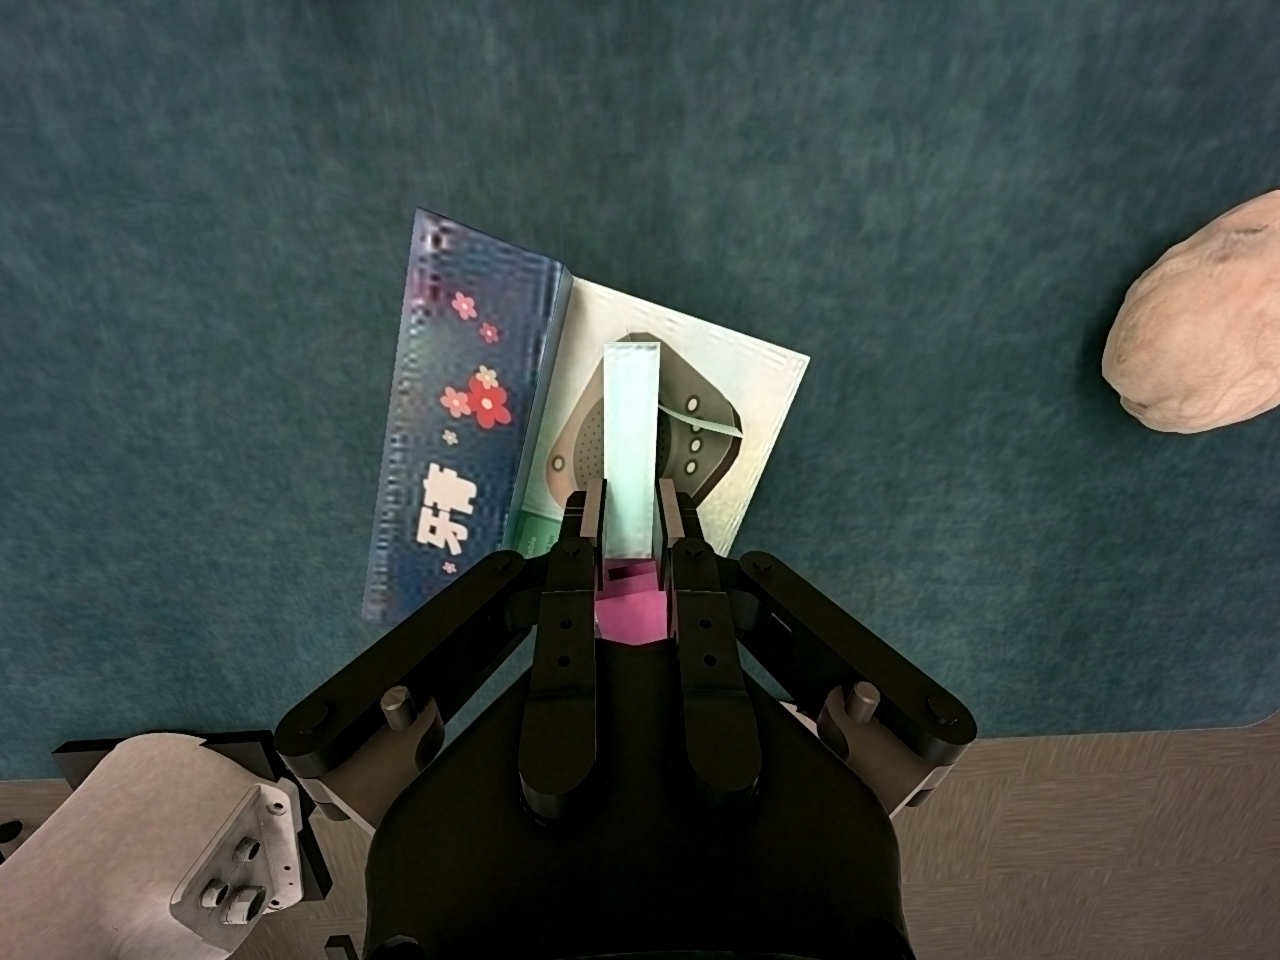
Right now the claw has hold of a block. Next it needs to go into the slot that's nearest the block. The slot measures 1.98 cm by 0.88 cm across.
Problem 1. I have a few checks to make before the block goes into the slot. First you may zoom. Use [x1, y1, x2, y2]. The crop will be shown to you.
[480, 380, 730, 630]
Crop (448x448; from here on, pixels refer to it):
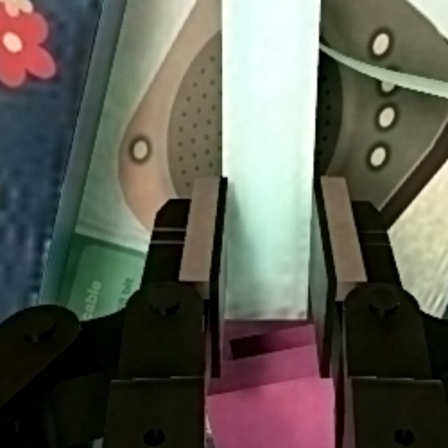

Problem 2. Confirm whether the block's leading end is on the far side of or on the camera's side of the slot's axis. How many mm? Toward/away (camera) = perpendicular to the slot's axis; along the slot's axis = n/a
far side, 2.1 mm

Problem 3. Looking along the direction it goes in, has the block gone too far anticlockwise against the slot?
No

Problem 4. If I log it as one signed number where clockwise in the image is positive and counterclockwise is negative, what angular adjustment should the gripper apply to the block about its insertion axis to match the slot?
-6.0°

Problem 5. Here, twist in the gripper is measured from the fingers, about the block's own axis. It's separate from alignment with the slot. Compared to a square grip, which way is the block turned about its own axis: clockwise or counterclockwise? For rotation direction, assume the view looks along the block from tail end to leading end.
clockwise

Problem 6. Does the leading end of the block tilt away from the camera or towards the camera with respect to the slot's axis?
away

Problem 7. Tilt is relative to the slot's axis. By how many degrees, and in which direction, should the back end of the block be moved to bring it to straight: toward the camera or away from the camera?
2.4°, away from the camera
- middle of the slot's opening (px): x=272, y=341
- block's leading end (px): x=266, y=314
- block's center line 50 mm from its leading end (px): x=268, y=89
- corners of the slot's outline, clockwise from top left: x=229, y=340, x=315, y=323, x=319, y=343, x=228, y=360
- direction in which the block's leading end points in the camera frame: [-0.02, 0.94, 0.33]

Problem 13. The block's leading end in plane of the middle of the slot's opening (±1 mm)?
no
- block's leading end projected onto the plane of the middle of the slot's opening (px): x=271, y=337
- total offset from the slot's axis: 2.1 mm
